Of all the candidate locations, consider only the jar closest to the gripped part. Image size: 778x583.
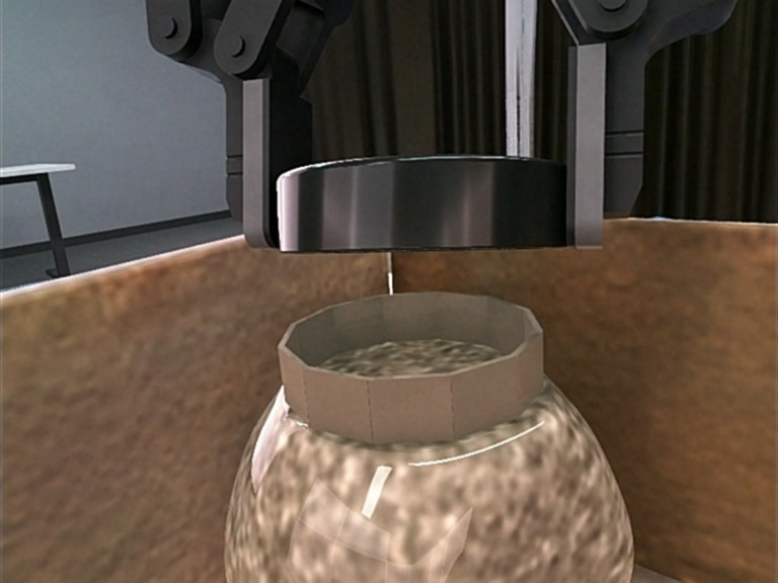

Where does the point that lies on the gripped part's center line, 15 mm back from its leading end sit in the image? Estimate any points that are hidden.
[423, 184]
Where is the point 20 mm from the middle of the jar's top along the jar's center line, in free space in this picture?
[402, 240]
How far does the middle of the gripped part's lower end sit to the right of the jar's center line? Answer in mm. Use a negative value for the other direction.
5
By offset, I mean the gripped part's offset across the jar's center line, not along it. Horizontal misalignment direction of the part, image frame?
right
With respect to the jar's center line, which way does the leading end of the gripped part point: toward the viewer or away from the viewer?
Toward
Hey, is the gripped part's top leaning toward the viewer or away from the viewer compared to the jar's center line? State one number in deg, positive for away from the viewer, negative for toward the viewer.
13
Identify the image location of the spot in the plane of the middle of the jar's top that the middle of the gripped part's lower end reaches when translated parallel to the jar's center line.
[429, 317]
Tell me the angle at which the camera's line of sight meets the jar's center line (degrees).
71°
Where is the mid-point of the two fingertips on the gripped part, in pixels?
[420, 242]
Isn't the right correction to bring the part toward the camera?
Yes
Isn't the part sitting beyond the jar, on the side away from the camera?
Yes
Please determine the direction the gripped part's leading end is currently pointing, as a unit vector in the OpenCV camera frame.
[0.02, 1.00, 0.06]
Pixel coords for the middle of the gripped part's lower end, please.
[424, 250]
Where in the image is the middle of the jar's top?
[409, 326]
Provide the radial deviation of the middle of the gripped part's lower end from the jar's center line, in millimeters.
8 mm
